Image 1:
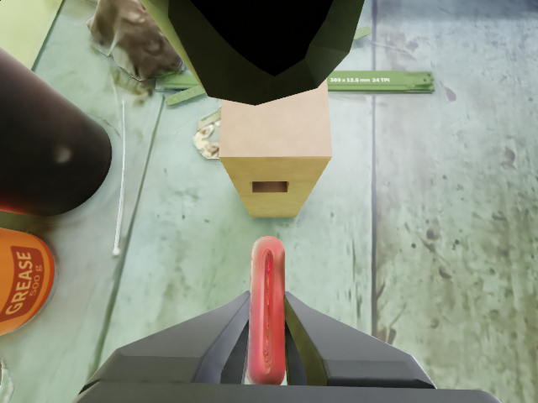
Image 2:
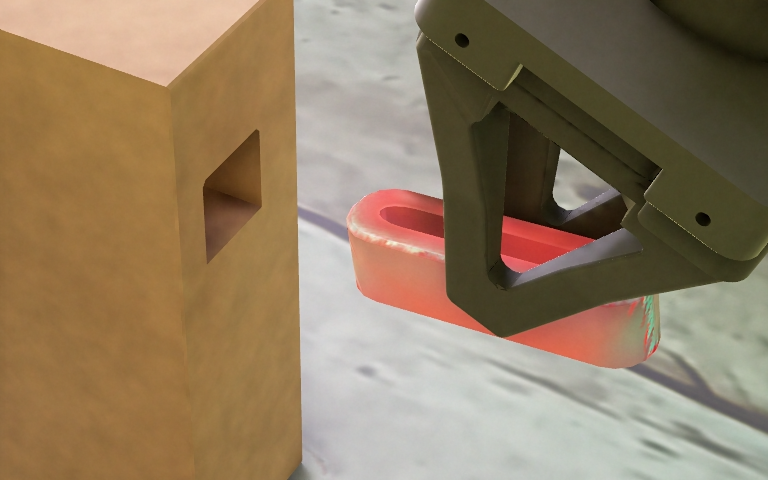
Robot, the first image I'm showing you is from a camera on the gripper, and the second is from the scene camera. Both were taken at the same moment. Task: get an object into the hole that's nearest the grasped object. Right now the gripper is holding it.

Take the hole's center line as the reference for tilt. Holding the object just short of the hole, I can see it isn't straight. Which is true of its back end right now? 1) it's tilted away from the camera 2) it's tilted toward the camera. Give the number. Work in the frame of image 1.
2
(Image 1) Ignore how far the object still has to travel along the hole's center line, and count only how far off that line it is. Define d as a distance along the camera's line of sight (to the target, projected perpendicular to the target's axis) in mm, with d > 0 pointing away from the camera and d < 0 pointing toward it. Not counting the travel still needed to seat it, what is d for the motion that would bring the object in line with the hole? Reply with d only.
2
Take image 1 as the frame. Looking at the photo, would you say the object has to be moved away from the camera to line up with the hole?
Yes
